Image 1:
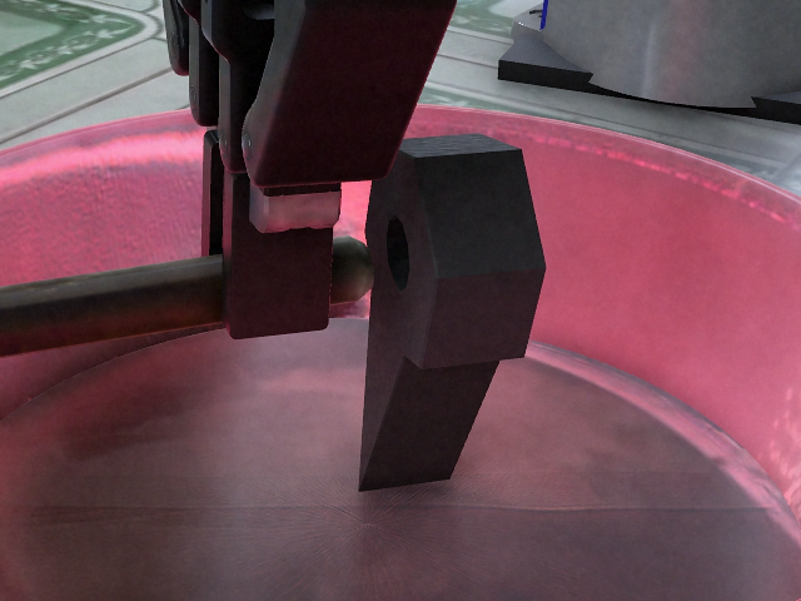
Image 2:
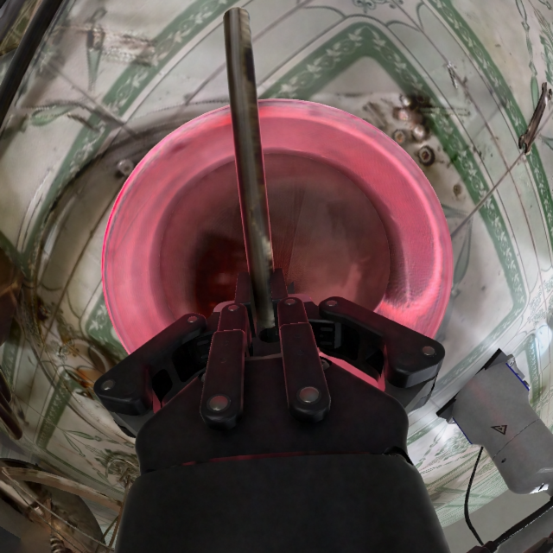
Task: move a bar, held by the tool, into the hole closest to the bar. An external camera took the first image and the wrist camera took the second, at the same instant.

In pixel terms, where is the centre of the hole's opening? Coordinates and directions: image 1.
(397, 253)

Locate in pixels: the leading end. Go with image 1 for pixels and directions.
(373, 265)

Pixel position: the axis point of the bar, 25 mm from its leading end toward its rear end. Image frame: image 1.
(265, 282)

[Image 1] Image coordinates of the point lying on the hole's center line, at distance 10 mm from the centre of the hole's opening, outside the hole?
(355, 257)

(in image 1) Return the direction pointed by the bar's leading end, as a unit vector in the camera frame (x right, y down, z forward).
[0.94, -0.15, 0.29]

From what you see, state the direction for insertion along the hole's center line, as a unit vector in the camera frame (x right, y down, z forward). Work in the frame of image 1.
[0.95, -0.10, 0.29]

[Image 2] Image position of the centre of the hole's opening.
(271, 334)

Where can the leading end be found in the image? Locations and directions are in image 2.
(268, 325)

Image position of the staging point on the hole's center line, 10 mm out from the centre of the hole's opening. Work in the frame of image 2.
(270, 322)

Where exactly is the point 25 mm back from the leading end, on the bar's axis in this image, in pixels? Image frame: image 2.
(263, 290)

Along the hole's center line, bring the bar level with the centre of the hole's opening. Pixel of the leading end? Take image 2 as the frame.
(268, 333)

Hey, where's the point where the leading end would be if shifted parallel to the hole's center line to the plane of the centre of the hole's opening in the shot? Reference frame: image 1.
(399, 262)

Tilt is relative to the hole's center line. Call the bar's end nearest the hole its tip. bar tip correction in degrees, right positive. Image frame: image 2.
-2

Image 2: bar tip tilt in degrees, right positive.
2

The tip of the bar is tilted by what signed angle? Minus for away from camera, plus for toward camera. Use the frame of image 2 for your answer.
+3°

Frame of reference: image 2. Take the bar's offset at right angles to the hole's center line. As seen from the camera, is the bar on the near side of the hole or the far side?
far

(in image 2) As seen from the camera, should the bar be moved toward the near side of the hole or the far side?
near

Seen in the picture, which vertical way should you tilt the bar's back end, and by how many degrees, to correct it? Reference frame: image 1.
Up, 3°

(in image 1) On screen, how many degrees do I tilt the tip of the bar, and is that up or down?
3°, down
